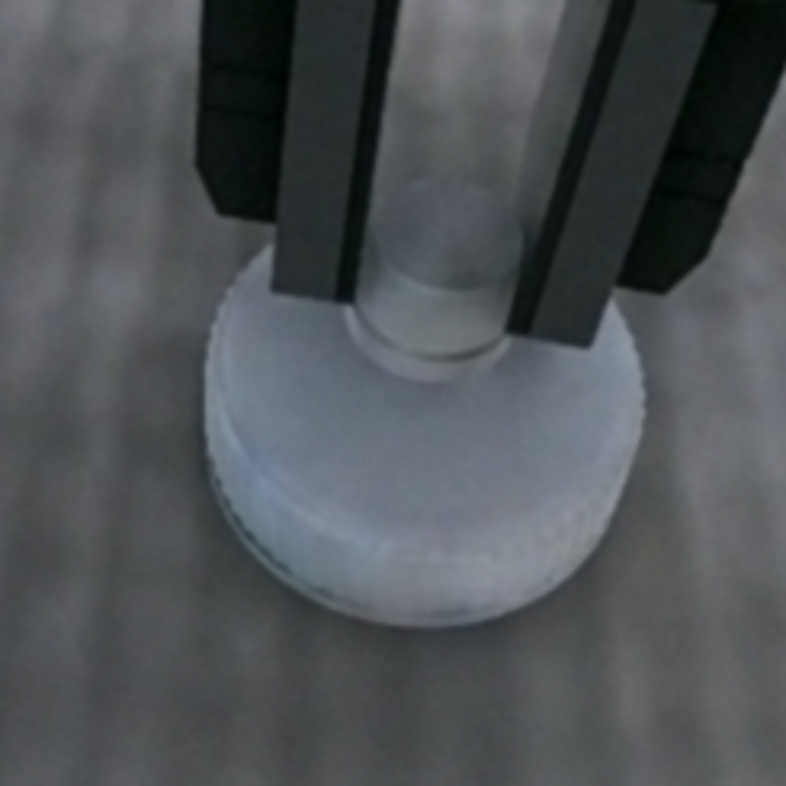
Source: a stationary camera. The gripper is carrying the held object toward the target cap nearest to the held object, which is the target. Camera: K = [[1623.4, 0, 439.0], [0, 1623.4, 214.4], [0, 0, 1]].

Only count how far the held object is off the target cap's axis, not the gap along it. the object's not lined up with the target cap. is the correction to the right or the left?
to the right
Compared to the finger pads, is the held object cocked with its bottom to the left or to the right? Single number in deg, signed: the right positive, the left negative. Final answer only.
1
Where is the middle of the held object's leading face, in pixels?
x=430, y=314
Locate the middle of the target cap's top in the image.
x=429, y=355
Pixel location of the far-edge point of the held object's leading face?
x=442, y=252
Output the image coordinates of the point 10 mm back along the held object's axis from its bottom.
x=446, y=236
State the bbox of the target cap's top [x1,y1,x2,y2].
[212, 194, 641, 550]
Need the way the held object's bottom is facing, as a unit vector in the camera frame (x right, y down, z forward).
[-0.13, 0.66, 0.74]
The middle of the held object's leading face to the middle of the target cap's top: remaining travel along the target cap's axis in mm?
5.5 mm
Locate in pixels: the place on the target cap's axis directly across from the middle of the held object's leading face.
x=437, y=317
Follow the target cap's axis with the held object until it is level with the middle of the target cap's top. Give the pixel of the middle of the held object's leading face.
x=422, y=353
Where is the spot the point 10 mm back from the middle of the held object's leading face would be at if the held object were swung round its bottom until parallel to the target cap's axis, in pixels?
x=444, y=238
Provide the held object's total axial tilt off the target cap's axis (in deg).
2 deg
